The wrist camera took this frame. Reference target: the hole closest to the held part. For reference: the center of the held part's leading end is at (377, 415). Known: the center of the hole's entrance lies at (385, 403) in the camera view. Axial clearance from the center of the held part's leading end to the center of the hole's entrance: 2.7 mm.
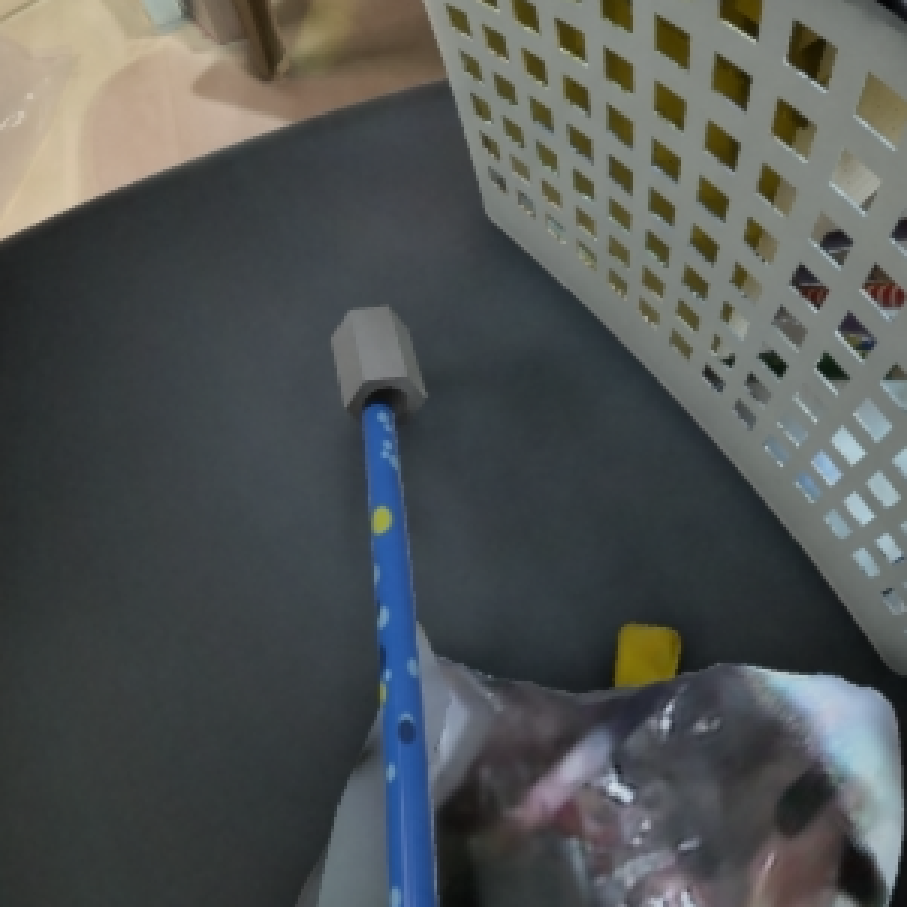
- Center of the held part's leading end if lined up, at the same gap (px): (387, 411)
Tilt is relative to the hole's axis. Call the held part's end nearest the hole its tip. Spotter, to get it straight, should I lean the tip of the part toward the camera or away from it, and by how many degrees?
Toward the camera, 9°
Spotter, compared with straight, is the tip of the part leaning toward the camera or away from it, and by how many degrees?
Away from the camera, 9°
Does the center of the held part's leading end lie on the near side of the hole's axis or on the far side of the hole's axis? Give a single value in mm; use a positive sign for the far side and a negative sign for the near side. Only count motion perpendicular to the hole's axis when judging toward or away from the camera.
+0.5
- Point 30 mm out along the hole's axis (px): (408, 508)
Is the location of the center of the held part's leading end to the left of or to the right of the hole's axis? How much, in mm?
Left, 2.4 mm
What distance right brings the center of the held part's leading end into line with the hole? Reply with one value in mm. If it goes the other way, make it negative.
+2.4
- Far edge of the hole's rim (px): (389, 419)
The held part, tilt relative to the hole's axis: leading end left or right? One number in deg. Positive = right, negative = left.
+4
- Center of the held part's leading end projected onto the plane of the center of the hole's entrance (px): (375, 407)
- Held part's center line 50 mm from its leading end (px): (393, 589)
